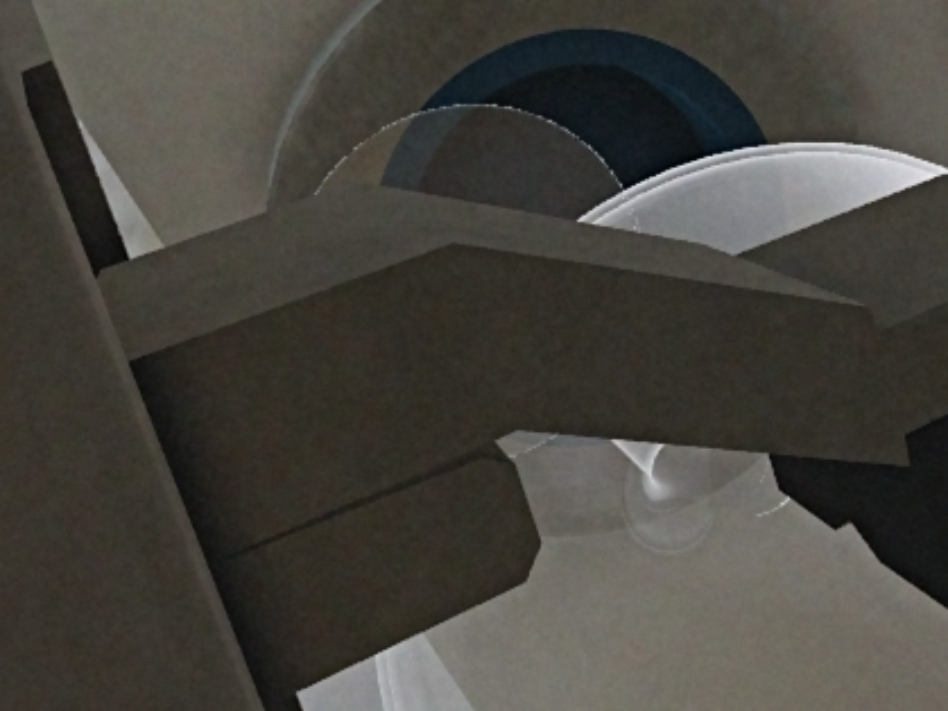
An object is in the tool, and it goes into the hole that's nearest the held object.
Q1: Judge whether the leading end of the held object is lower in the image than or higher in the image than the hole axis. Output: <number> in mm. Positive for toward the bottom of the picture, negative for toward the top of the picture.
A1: +6.7
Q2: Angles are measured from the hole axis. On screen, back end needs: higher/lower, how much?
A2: Lower, 2°
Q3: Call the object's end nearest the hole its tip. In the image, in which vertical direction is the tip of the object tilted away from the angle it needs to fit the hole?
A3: Down
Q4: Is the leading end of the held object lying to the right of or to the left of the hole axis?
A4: left
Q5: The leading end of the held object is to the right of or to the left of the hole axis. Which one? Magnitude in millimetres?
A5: left, 23.9 mm
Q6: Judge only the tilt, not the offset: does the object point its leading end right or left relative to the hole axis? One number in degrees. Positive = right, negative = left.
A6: -5
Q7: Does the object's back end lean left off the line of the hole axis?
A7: no
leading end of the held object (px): [472, 285]
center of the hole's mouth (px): [586, 242]
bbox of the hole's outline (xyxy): [407, 64, 753, 414]
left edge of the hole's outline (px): [406, 252]
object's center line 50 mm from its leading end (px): [543, 346]
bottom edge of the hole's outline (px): [587, 413]
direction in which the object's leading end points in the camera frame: [-0.34, -0.11, 0.93]
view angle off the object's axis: 17°
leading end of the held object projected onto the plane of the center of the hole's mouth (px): [470, 281]
